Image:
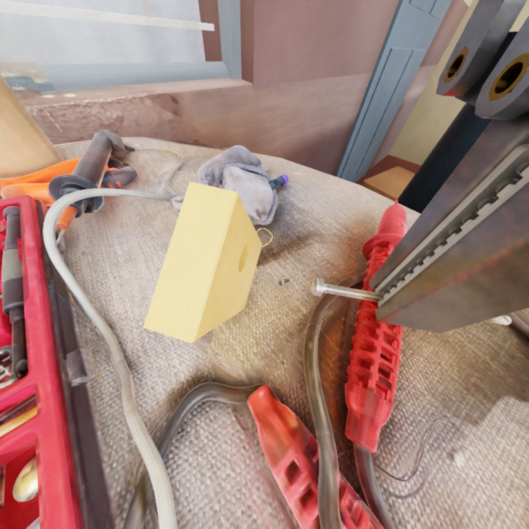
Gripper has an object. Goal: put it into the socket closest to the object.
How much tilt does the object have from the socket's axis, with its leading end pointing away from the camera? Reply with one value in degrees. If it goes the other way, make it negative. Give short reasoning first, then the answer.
If it were straight, the object would be seen about 99° from end-on
It's seen about 102° from end-on
Its back end leans 102 - 99 = 3° away from the camera, so its leading end points towards the camera
Answer: -3
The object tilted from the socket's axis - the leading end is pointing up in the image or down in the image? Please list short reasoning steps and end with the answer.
Leading end at (312, 286)
50 mm back along its center line: (442, 309)
If it were straight, that would be at (447, 322)
The difference has a component of 11.6 px up in the image
At about 2.66 px/mm, that's 11.6 / 2.66 = 4.4 mm
Its back end leans asin(4.4 / 50) = 5° that way, so its leading end points down in the image
Answer: Down
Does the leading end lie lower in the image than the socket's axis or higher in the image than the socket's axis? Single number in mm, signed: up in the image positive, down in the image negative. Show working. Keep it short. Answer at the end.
Leading end at (312, 286), socket at (243, 258)
Gap along the axis ≈ 30.8 mm
Pushed straight in, it lands at (239, 266)
Its miss has a component of 9.0 px down in the image
Scale that way ≈ 2.34 px/mm
Offset = 9.0 / 2.34 = 3.8 mm
Answer: -3.8
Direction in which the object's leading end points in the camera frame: [-0.98, -0.17, 0.06]
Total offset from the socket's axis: 4.8 mm
